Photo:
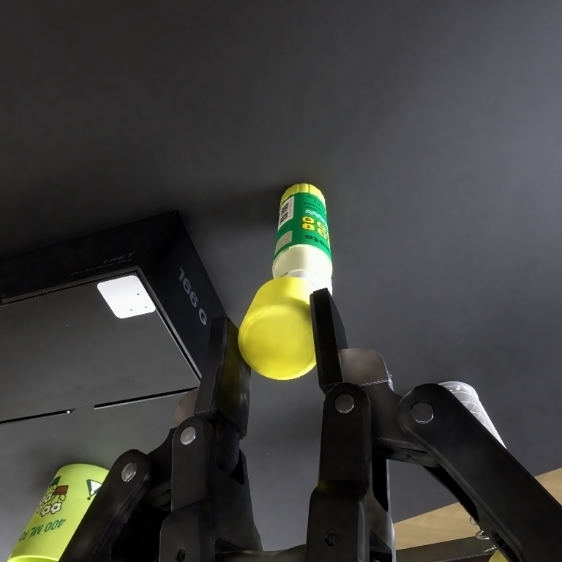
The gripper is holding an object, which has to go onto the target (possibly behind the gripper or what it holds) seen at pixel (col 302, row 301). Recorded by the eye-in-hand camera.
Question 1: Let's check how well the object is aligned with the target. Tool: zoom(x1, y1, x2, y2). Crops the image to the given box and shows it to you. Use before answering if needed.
zoom(220, 260, 370, 410)
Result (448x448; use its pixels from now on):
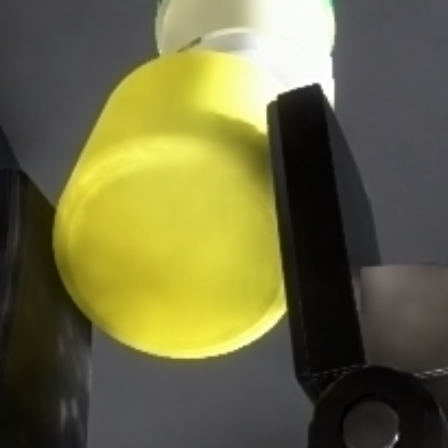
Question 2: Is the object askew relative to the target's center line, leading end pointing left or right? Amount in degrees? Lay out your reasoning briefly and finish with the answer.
Leading end at (203, 151)
20 mm back along its center line: (184, 219)
If it were straight, that would be at (198, 248)
The difference has a component of 13.7 px left
At about 7.89 px/mm, that's 13.7 / 7.89 = 1.7 mm
Its tail end leans asin(1.7 / 20) = 5° that way, so its leading end points right
Answer: 5° right
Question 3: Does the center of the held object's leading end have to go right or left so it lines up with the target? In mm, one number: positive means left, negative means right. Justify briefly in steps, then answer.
Leading end at (203, 151), target at (244, 123)
Gap along the axis ≈ 7.0 mm
Pushed straight on, it lands at (205, 122)
Its miss has a component of 39.2 px left
Scale that way ≈ 6.8 px/mm
Offset = 39.2 / 6.8 = 5.8 mm
Answer: -5.8
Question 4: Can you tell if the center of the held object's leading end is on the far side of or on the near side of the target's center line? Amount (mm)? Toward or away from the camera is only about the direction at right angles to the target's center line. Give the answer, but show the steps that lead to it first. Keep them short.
Leading end at (203, 151), target at (244, 123)
Gap along the axis ≈ 7.0 mm
Pushed straight on, it lands at (205, 122)
Its miss has a component of 0.5 px to the far side
Scale that way ≈ 5.47 px/mm
Offset = 0.5 / 5.47 = 0.1 mm
Answer: 0.1 mm to the far side
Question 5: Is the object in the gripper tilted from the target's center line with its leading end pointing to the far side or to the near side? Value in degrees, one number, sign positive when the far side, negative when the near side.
13
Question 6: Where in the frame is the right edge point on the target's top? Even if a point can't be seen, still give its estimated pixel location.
(329, 125)
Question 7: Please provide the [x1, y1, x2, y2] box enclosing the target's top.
[160, 52, 328, 188]
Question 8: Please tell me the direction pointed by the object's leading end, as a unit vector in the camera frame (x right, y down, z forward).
[0.13, -0.35, 0.93]
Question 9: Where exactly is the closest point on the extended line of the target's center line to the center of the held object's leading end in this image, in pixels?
(244, 152)
